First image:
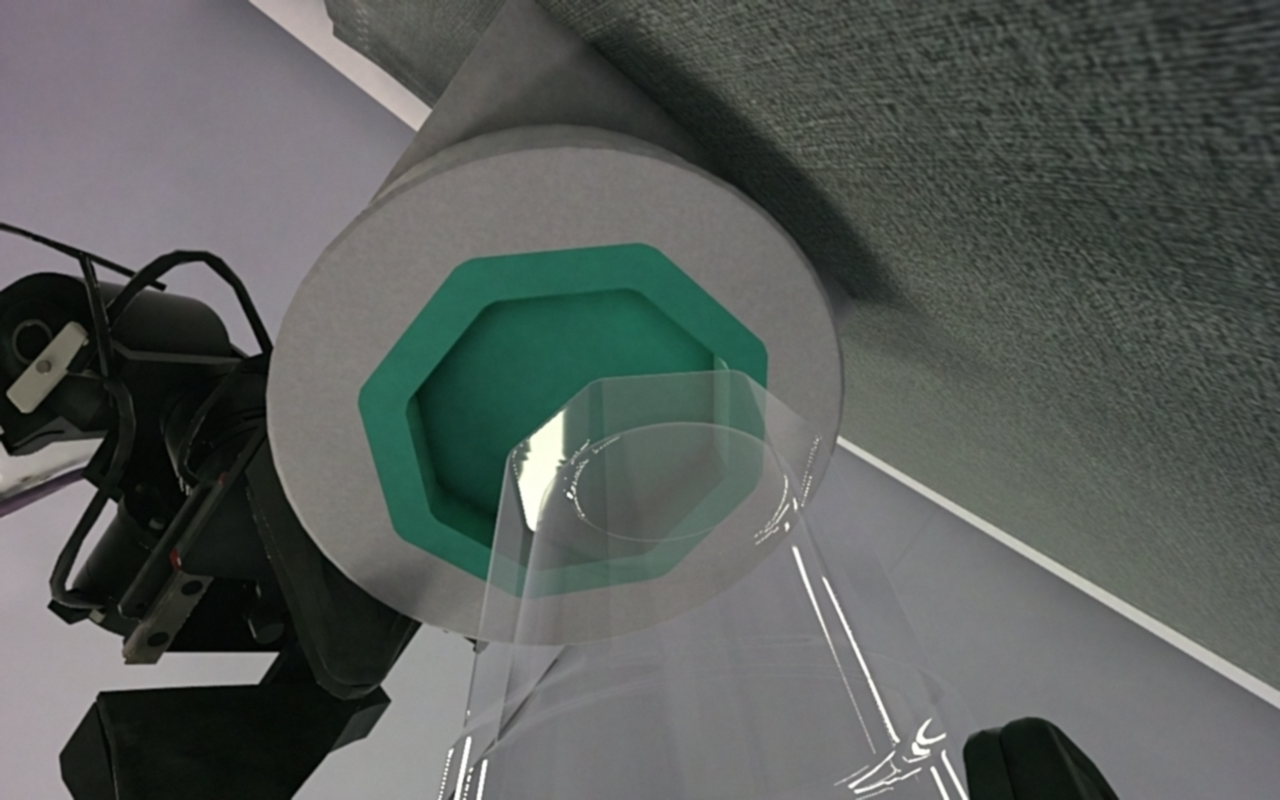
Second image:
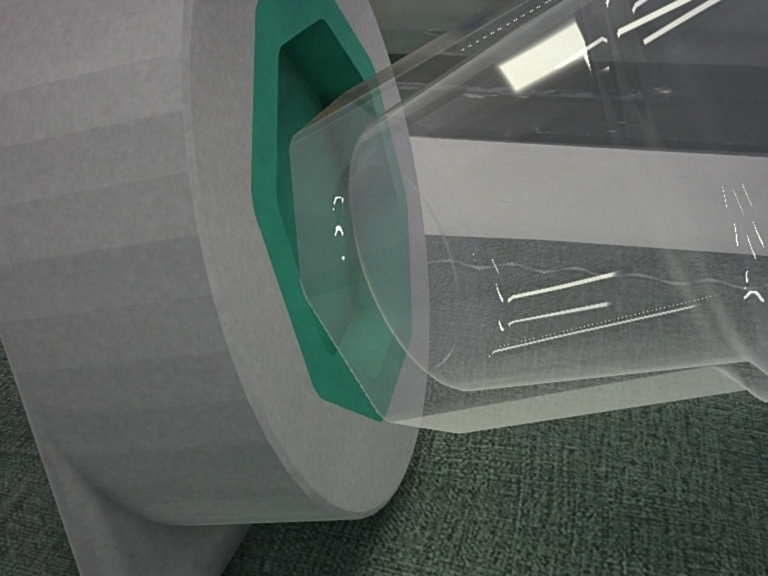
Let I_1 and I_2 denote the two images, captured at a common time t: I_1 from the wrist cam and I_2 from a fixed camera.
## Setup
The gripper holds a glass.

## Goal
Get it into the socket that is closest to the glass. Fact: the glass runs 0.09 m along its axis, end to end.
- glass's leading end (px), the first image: (664, 482)
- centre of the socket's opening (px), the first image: (578, 443)
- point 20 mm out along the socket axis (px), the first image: (587, 496)
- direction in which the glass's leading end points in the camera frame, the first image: [-0.09, -0.69, 0.72]
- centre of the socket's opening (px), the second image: (350, 201)
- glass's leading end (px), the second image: (401, 263)
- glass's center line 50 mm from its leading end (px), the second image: (670, 166)
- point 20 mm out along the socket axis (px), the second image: (446, 185)
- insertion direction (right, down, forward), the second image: [-0.95, 0.12, 0.29]
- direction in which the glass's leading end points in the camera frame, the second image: [-0.82, 0.28, 0.50]
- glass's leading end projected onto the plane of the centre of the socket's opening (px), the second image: (341, 271)
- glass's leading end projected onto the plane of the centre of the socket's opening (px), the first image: (653, 453)

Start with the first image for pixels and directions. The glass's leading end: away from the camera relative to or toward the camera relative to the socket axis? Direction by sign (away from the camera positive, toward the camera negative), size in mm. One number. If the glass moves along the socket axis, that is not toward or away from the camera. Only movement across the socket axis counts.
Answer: +7.8

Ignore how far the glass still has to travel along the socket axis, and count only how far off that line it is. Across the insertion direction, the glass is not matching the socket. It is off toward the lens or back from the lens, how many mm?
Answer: Back from the lens, 7.8 mm.

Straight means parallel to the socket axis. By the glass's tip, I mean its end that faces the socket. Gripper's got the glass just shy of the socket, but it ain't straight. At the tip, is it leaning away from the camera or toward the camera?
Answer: Toward
